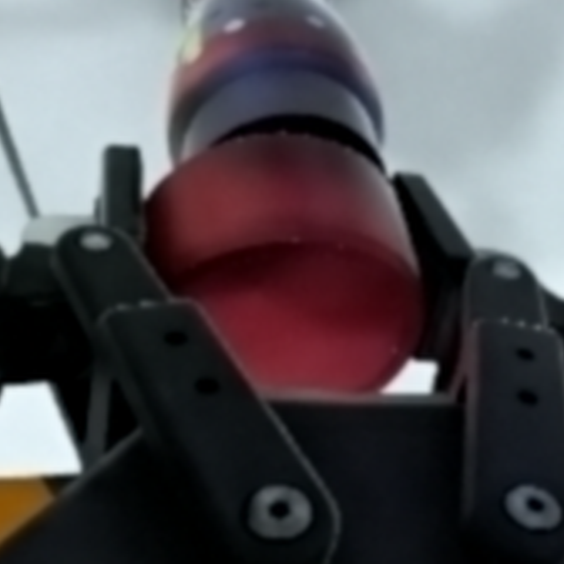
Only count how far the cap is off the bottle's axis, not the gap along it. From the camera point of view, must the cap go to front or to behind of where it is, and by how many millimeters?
To front, 2.0 mm
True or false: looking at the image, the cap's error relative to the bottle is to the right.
False
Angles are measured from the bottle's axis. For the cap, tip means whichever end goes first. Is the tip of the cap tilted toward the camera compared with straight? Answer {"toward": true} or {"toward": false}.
{"toward": true}
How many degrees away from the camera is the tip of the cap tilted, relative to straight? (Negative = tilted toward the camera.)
-4°
